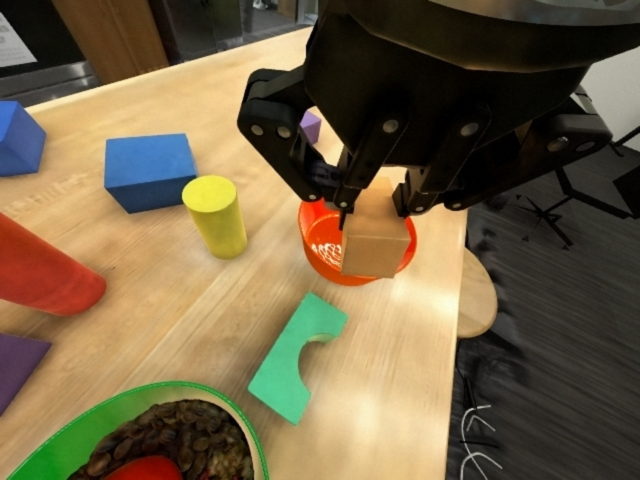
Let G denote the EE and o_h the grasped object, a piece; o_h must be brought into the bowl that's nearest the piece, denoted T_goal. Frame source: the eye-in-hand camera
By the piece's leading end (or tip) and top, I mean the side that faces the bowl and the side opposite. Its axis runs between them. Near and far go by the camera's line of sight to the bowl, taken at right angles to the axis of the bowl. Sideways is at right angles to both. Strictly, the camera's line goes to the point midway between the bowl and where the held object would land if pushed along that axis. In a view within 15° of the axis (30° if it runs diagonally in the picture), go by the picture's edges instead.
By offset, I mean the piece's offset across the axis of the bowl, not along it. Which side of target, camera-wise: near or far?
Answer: Near.
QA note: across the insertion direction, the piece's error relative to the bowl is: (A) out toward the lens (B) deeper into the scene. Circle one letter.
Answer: A
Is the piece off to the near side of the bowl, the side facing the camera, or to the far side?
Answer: near
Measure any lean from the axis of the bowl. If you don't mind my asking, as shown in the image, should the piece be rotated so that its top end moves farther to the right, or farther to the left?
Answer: Its top end should move 13° farther to the right.
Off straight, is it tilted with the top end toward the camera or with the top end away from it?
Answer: Top away
